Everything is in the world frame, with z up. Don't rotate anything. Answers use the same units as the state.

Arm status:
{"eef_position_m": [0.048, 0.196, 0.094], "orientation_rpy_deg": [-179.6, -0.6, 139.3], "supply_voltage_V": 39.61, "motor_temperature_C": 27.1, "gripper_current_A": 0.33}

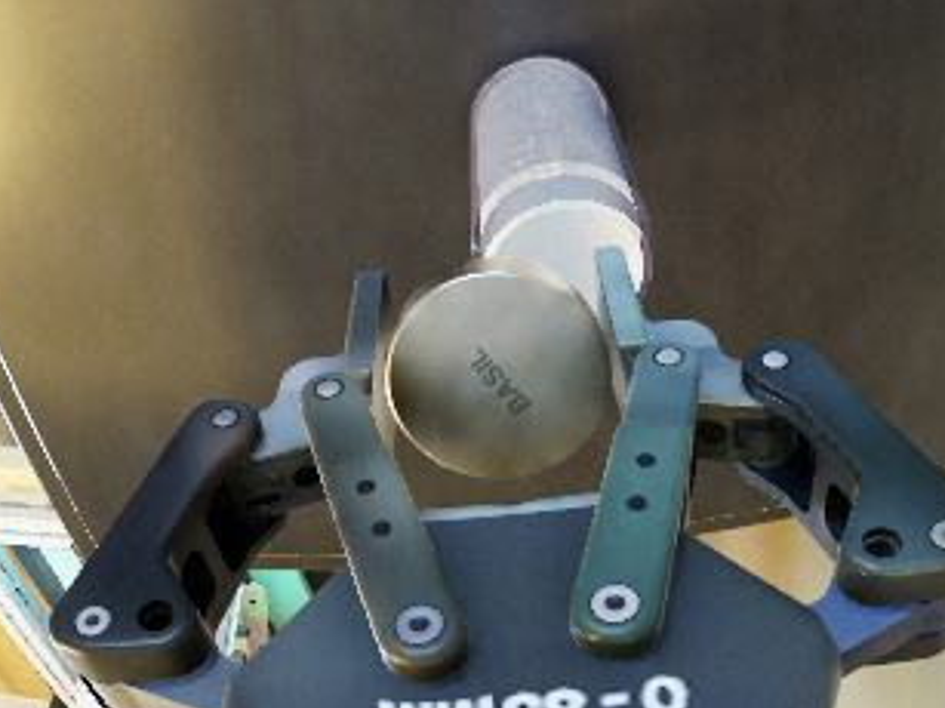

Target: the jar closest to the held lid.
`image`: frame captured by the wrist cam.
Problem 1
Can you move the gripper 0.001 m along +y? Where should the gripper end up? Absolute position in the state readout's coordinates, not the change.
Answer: [0.048, 0.197, 0.094]

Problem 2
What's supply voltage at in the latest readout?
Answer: 39.61 V
